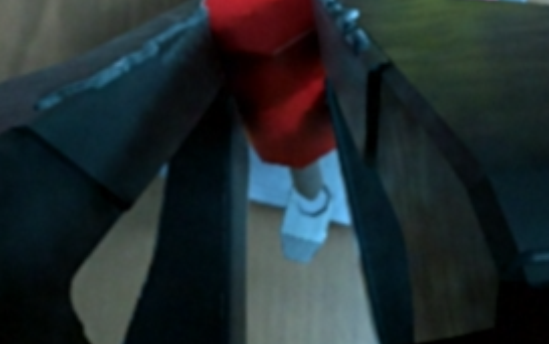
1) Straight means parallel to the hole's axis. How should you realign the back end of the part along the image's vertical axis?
Tilt it down

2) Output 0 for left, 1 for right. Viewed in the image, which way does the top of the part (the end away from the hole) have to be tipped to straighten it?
1
